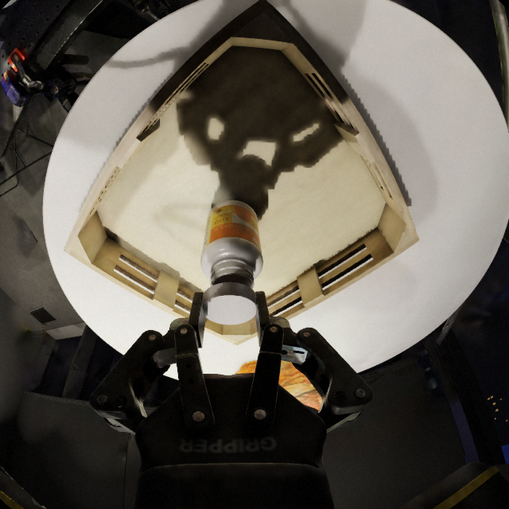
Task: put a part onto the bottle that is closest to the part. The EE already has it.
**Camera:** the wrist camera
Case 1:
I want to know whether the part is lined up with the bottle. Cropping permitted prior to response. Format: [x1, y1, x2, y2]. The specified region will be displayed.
[180, 240, 280, 340]
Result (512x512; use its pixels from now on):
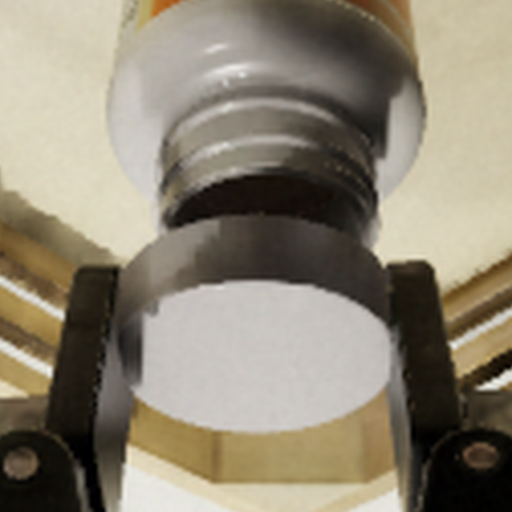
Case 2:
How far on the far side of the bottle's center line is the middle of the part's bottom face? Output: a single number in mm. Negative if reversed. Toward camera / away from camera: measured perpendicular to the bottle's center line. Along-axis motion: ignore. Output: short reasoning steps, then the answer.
Leading end at (255, 301), bottle at (265, 242)
Gap along the axis ≈ 18.4 mm
Pushed straight on, it lands at (255, 209)
Its miss has a component of 33.3 px towards the camera
Scale that way ≈ 4.17 px/mm
Offset = 33.3 / 4.17 = 8.0 mm
Final answer: -8.0
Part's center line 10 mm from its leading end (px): (255, 358)
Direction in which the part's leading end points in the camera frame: [-0.07, -0.70, 0.71]
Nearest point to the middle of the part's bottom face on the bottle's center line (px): (266, 333)
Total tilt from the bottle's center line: 3°
